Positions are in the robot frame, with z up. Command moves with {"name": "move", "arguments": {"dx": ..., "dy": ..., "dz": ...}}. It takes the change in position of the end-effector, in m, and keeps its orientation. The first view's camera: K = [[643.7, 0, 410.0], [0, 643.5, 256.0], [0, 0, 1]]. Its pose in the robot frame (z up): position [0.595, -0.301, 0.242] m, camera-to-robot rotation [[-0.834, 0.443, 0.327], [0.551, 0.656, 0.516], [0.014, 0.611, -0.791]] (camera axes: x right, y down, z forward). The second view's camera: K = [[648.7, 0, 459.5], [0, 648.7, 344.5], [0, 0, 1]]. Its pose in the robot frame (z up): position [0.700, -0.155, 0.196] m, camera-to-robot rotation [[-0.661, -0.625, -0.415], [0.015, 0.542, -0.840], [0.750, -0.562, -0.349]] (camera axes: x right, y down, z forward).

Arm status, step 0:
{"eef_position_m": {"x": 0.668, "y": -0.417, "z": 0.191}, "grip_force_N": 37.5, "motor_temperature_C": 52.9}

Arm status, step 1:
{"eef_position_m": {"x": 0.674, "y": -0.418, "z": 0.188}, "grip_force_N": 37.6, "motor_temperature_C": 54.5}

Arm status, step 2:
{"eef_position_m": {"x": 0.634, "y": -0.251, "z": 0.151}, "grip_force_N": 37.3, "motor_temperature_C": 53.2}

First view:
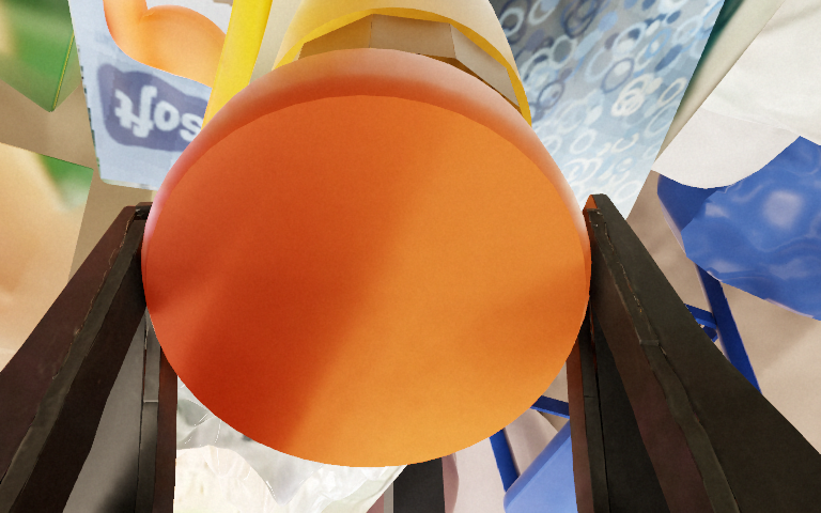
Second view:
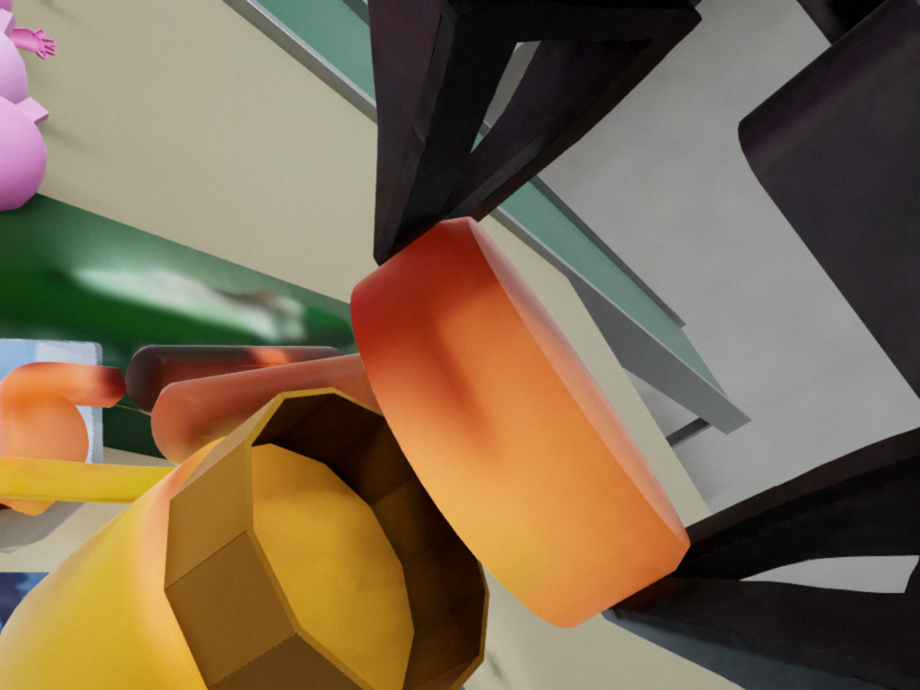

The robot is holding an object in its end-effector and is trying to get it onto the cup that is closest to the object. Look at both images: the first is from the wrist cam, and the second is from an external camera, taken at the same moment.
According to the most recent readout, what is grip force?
37.3 N
